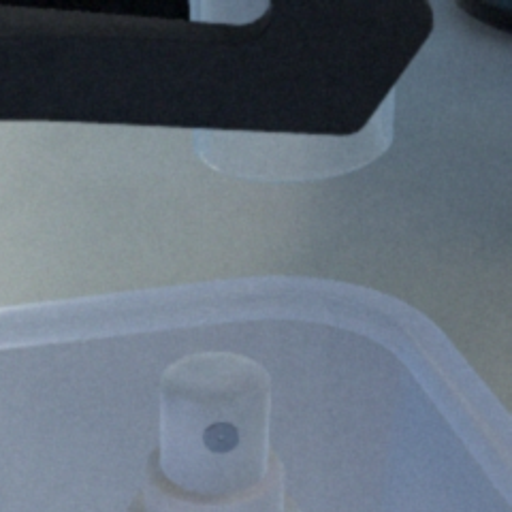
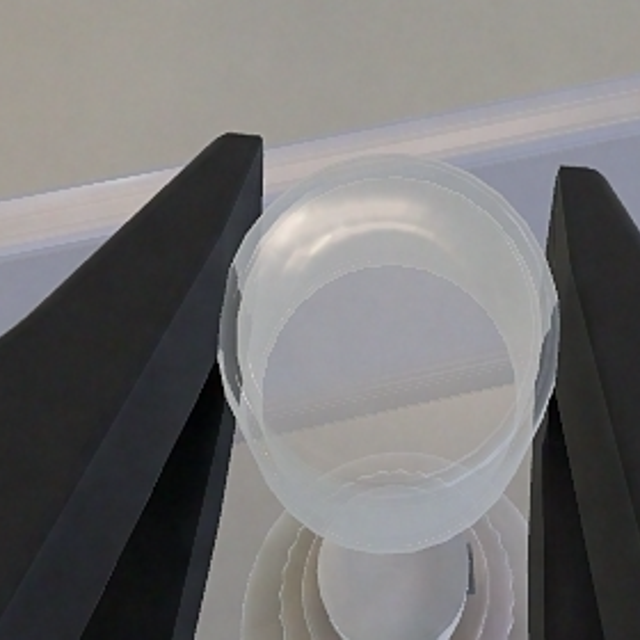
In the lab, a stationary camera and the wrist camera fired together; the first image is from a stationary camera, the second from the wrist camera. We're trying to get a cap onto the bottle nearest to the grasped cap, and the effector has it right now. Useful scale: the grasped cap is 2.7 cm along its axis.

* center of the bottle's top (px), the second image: (393, 566)
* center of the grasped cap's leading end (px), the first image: (291, 144)
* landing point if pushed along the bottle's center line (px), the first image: (280, 374)
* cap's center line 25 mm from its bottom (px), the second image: (389, 324)

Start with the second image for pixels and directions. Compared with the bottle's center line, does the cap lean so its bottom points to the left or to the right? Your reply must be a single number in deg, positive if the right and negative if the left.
-1

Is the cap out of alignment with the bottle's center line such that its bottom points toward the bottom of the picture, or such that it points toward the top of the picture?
up

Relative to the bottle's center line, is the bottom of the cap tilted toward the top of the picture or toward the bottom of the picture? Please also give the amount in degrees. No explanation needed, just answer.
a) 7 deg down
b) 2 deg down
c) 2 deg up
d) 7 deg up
c
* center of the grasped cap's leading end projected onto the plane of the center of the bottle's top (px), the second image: (395, 470)
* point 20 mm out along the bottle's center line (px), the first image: (218, 231)
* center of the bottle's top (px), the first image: (215, 375)

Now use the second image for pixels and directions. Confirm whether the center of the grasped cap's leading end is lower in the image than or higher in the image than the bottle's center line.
higher

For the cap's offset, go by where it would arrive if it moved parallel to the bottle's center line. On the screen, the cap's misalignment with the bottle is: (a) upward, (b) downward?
(a) upward
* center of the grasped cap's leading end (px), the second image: (389, 396)
